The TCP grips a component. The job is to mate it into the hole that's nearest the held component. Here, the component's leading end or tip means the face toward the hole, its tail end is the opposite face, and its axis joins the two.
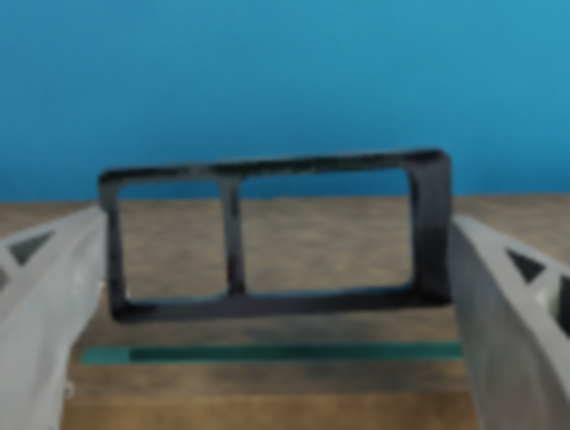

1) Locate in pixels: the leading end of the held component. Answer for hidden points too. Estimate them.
[284, 312]

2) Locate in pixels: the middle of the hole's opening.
[308, 352]

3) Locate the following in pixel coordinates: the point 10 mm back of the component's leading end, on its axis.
[282, 203]

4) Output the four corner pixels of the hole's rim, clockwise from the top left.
[129, 348], [486, 342], [491, 356], [126, 362]

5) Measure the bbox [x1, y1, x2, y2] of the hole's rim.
[126, 342, 491, 362]

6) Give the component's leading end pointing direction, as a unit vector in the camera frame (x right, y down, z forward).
[0.01, 0.99, 0.12]

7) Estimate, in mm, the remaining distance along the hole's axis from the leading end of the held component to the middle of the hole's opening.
3.9 mm

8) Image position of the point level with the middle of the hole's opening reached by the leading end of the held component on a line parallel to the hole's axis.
[284, 355]

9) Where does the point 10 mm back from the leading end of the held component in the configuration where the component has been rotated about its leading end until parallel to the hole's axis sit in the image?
[282, 203]

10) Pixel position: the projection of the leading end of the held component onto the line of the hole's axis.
[308, 310]

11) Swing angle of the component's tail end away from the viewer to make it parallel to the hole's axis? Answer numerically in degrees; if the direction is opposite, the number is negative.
-1

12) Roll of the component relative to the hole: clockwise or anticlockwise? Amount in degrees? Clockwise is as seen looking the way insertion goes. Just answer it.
Anticlockwise, 6 degrees

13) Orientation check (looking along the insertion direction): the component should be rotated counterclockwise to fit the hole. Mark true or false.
False

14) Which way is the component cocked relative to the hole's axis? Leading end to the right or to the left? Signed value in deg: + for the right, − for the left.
0

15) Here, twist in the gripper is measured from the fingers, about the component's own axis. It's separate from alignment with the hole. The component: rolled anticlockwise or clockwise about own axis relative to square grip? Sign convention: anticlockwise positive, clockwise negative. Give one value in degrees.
7

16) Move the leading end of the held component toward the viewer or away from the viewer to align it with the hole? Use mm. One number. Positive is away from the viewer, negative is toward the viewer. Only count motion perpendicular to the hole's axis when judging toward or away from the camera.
0.5
